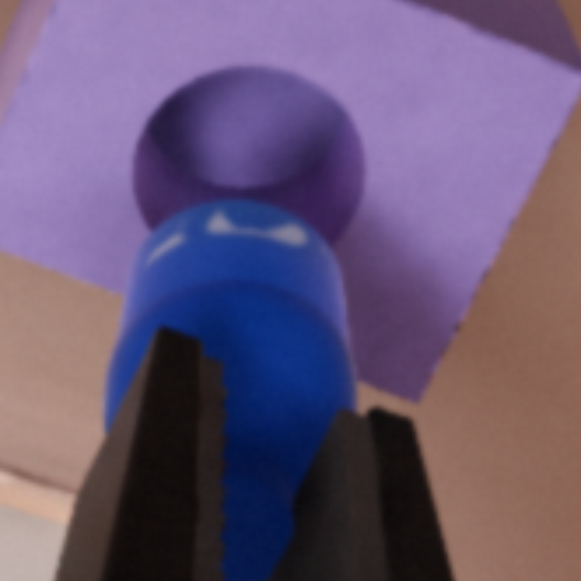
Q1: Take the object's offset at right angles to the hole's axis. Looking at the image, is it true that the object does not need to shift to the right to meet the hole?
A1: No
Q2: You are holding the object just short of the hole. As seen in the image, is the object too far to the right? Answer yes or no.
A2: No
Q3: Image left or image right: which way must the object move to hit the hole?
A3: Image right
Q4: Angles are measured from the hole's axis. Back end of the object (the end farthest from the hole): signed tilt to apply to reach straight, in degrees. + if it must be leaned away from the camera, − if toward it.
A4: -5.2°
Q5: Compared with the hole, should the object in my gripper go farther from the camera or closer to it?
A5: It should go closer to the camera.
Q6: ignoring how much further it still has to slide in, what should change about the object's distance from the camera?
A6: make it closer
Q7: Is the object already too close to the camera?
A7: No
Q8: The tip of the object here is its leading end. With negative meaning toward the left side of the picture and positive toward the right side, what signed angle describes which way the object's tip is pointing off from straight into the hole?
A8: +2.5°
